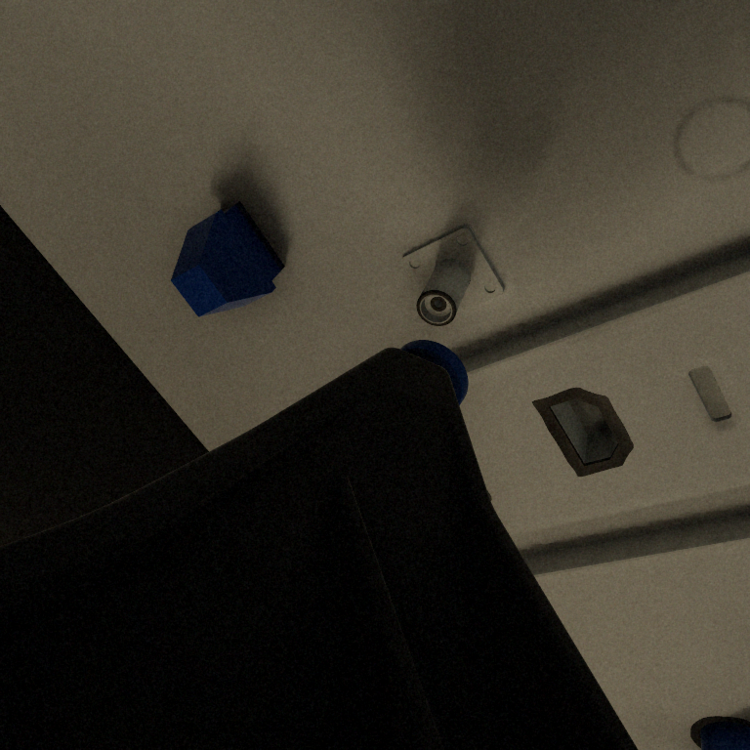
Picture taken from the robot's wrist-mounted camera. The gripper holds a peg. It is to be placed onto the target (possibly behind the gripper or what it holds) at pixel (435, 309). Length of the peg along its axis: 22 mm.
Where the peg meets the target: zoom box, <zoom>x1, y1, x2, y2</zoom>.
<zoom>340, 200, 550, 410</zoom>
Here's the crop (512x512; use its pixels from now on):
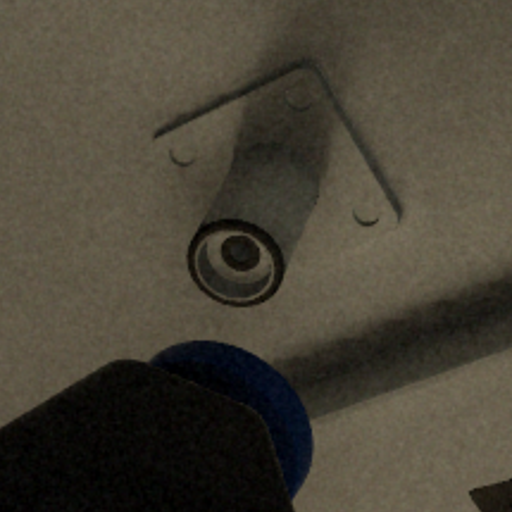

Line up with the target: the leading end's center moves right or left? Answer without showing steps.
Left

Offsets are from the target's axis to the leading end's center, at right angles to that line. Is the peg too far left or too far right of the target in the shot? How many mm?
Right, 4.3 mm

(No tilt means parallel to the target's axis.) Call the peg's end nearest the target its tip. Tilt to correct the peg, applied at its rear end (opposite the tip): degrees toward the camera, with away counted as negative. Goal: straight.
-3°
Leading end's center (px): (221, 428)
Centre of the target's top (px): (234, 266)
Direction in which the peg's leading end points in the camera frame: [0.43, -0.45, 0.78]
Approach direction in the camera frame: [0.30, -0.56, 0.77]
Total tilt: 10 deg
